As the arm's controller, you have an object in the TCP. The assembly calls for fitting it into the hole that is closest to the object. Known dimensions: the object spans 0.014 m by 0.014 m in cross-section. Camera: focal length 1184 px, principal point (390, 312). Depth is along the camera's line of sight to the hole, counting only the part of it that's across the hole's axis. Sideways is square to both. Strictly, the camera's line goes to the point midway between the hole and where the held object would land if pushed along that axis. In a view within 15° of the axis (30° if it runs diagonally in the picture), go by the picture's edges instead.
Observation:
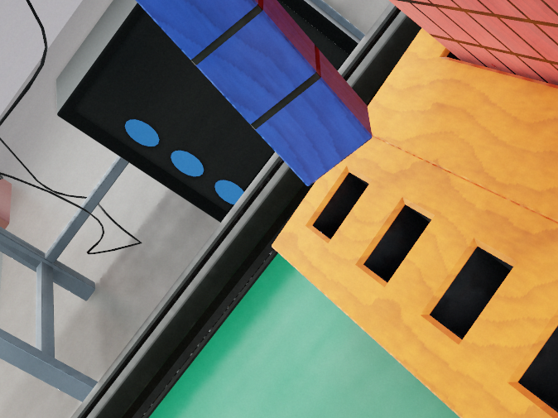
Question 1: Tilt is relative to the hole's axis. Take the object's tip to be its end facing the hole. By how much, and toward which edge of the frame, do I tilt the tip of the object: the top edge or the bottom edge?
11° toward the top edge

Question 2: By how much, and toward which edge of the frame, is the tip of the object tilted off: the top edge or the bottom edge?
11° toward the bottom edge

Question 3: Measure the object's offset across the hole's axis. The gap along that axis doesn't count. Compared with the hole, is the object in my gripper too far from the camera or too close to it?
It's too far from the camera.

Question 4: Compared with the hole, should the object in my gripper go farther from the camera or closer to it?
It should go closer to the camera.

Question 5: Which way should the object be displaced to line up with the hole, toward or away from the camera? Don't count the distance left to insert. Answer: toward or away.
toward

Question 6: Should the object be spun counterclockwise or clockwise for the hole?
Counterclockwise

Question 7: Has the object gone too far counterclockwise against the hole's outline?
No

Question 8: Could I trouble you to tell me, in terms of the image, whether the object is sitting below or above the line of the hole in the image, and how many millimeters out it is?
Above, 7.1 mm
